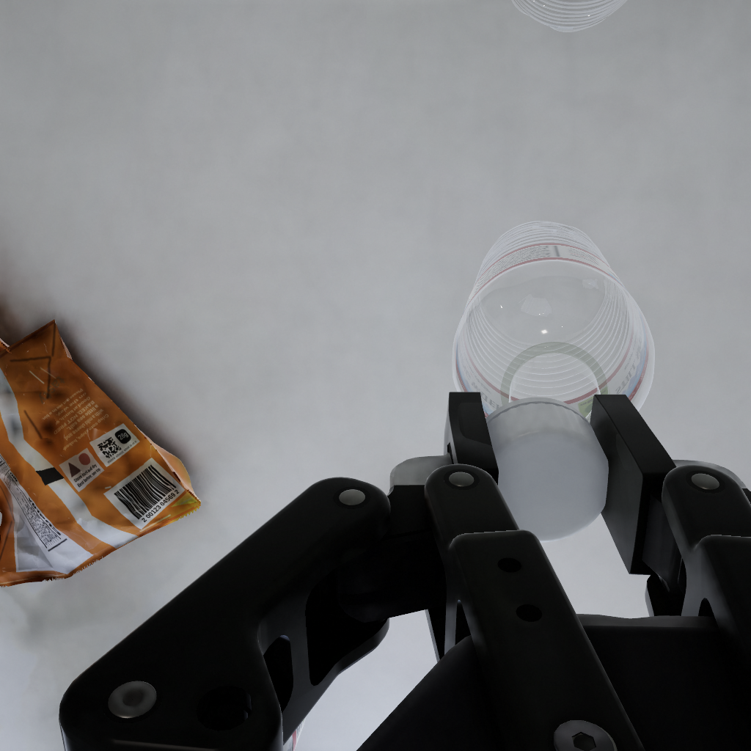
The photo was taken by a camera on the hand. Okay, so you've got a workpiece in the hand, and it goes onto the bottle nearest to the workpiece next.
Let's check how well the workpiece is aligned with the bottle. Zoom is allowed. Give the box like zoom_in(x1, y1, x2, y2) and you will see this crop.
zoom_in(360, 230, 690, 560)
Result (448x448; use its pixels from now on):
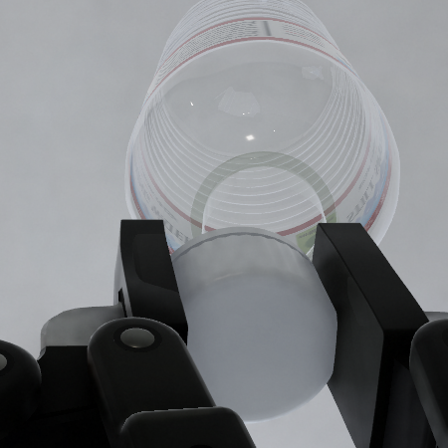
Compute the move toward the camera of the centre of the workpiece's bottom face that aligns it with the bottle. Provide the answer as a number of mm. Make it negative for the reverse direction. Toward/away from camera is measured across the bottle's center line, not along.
-1.6
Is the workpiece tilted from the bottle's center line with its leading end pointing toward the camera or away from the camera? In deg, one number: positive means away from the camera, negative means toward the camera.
-6
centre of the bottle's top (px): (262, 222)
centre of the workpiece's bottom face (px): (234, 304)
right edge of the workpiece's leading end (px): (321, 293)
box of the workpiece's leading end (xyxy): [148, 226, 321, 376]
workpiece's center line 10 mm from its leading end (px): (245, 334)
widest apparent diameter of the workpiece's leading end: 174 px
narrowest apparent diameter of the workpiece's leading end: 148 px
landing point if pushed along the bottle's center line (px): (231, 217)
